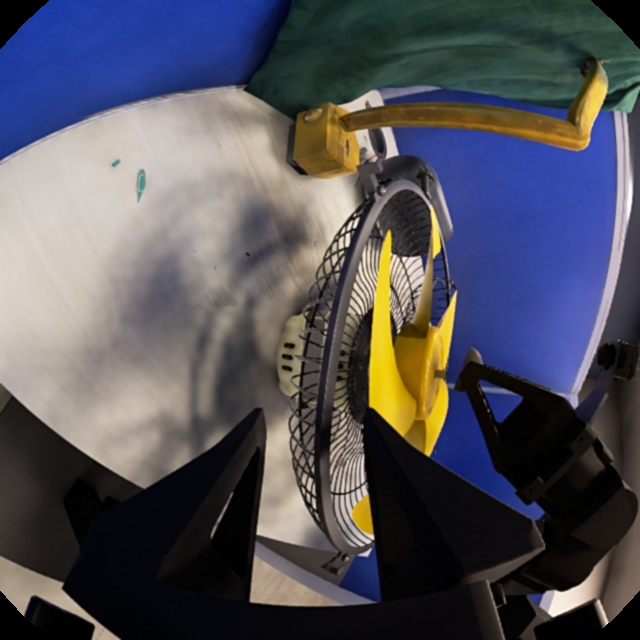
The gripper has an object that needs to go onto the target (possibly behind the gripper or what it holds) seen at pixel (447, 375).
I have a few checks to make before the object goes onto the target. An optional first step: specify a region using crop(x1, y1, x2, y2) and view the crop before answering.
crop(410, 310, 510, 410)
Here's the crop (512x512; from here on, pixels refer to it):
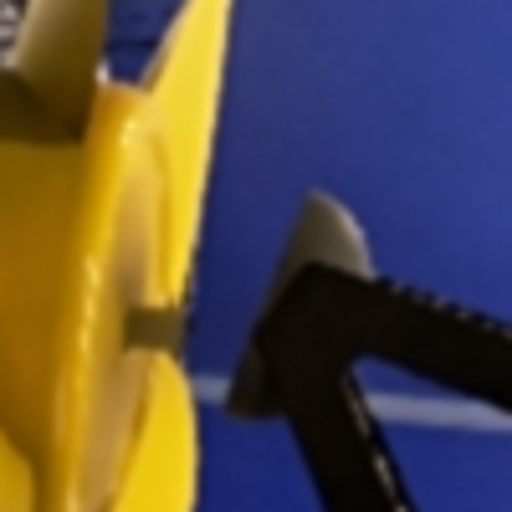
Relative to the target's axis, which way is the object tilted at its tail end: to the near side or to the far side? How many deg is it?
Far side, 3 degrees
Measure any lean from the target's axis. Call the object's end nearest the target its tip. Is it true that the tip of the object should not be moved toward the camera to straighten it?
Yes
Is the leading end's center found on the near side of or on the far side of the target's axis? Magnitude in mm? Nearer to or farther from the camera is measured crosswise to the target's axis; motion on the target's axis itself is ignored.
Can't tell exactly from this view: probably between 7 mm to the near side and 17 mm to the far side. A closer look or another angle would help.
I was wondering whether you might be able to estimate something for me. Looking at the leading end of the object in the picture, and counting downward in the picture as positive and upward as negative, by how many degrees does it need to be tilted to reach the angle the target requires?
+15°
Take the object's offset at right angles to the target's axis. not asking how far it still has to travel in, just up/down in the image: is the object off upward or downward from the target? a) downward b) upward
b
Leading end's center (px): [267, 302]
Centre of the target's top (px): [189, 333]
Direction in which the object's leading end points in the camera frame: [-0.78, -0.32, 0.53]
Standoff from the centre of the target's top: 12 mm
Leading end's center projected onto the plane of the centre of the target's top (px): [195, 294]
